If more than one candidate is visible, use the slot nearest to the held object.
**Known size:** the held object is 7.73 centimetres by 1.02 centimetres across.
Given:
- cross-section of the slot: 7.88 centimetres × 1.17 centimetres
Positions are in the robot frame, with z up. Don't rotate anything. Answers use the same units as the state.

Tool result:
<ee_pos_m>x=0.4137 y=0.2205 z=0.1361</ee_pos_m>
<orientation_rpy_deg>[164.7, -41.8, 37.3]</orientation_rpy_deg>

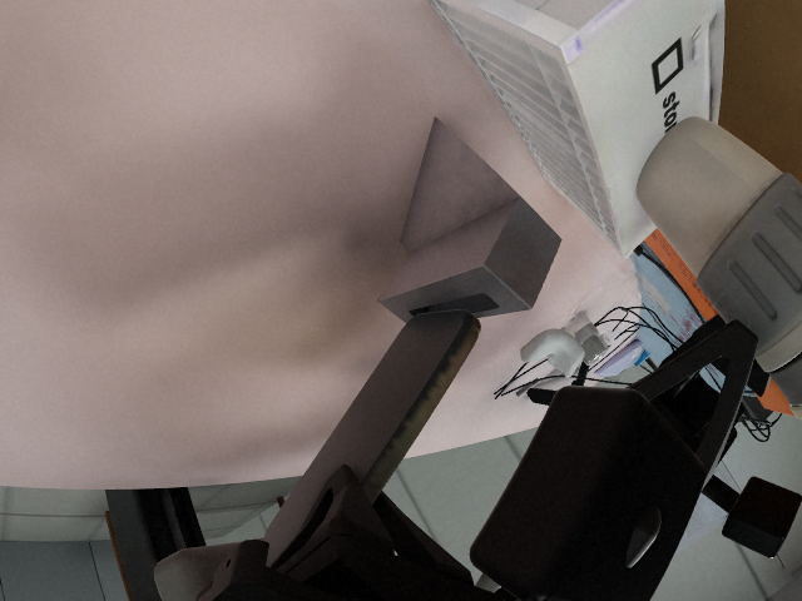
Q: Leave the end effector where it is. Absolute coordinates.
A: x=0.4137 y=0.2205 z=0.1361
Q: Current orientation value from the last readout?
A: [164.7, -41.8, 37.3]
